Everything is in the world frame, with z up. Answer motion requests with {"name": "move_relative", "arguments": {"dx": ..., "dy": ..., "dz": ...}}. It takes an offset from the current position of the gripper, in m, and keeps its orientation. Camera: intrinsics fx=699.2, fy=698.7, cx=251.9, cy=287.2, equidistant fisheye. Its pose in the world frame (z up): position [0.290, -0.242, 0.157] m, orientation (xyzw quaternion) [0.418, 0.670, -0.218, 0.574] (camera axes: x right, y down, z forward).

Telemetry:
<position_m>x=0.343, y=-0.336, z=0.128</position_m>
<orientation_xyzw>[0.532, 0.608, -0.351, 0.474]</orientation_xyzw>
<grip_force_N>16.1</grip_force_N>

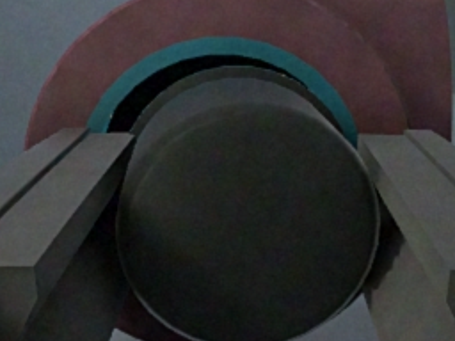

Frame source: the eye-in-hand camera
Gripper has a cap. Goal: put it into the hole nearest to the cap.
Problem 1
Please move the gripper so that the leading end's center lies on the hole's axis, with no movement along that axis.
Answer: {"name": "move_relative", "arguments": {"dx": 0.000, "dy": -0.001, "dz": 0.002}}
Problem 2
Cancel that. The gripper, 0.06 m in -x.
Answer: {"name": "move_relative", "arguments": {"dx": -0.060, "dy": 0.000, "dz": 0.000}}
